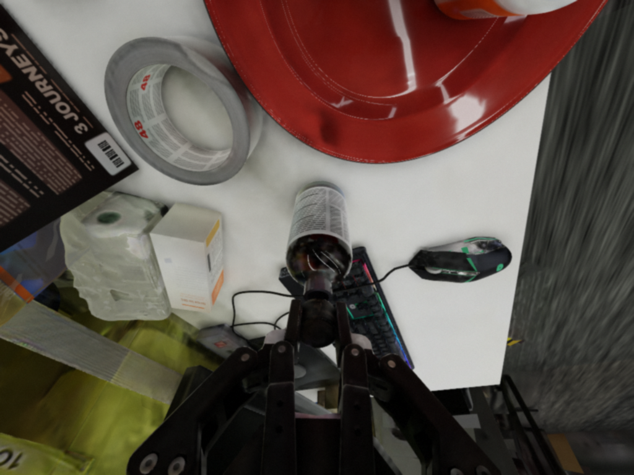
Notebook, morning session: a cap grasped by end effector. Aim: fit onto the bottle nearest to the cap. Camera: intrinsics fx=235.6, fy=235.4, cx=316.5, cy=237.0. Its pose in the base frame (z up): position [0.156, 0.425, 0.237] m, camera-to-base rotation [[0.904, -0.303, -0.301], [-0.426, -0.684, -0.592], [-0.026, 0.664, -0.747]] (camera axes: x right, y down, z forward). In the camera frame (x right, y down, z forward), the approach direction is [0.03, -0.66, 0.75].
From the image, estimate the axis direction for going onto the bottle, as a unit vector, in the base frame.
[0.00, 0.00, -1.00]
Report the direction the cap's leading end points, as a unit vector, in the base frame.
[-0.17, -0.32, -0.93]
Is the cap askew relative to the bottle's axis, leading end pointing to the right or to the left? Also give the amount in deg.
left, 1 degree
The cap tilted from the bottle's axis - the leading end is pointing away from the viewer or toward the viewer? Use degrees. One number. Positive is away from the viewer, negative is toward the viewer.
21
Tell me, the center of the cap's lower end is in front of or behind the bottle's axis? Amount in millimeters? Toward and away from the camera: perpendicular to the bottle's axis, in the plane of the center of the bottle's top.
behind, 3.5 mm
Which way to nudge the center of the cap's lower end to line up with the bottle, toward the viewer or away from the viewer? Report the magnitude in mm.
toward, 3.5 mm
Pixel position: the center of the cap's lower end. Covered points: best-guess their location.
[317, 313]
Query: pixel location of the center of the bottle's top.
[317, 297]
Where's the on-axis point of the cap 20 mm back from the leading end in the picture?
[317, 333]
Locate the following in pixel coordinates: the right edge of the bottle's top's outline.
[332, 297]
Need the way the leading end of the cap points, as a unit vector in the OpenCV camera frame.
[0.01, -0.35, 0.94]
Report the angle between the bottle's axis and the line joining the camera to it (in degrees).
56 degrees
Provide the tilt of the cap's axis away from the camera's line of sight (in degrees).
38 degrees
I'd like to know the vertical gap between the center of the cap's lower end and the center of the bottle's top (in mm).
11.6 mm
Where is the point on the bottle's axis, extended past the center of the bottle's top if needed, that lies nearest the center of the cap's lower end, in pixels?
[317, 310]
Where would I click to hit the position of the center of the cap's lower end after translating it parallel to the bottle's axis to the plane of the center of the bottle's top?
[317, 299]
